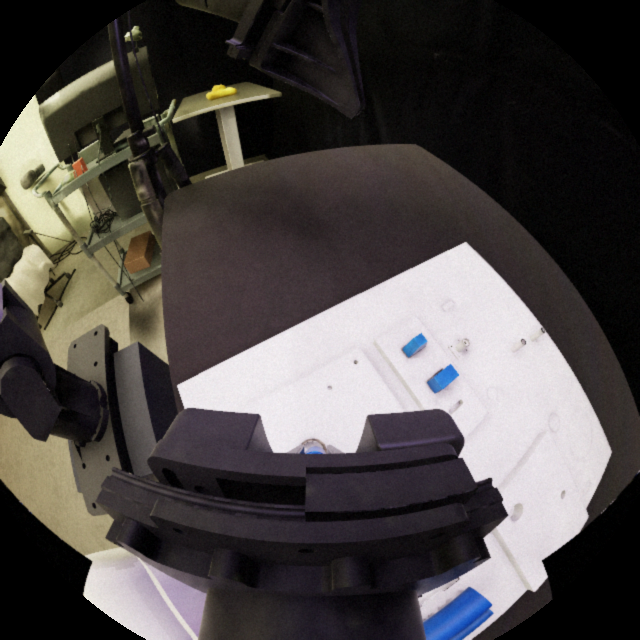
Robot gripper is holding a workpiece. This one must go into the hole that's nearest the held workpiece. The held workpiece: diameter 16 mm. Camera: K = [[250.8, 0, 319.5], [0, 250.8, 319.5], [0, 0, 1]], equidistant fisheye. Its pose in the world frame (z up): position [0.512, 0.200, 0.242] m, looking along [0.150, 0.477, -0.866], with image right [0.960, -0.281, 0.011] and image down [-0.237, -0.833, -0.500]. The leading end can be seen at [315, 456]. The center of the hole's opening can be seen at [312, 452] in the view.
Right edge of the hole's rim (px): [324, 452]
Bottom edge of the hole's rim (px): [312, 464]
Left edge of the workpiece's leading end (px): [304, 456]
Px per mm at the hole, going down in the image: 1.3
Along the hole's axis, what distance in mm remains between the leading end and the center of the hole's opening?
Unclear when looking along the axis: probably 0 to 6 mm. A side view would settle it.
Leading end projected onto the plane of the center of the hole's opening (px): [315, 456]
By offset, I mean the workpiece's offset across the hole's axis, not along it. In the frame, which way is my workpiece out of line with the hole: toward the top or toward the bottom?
bottom
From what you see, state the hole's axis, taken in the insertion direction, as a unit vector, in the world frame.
[0.00, 0.00, -1.00]
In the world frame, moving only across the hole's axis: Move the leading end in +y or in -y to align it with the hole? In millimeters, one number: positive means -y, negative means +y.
-3.6
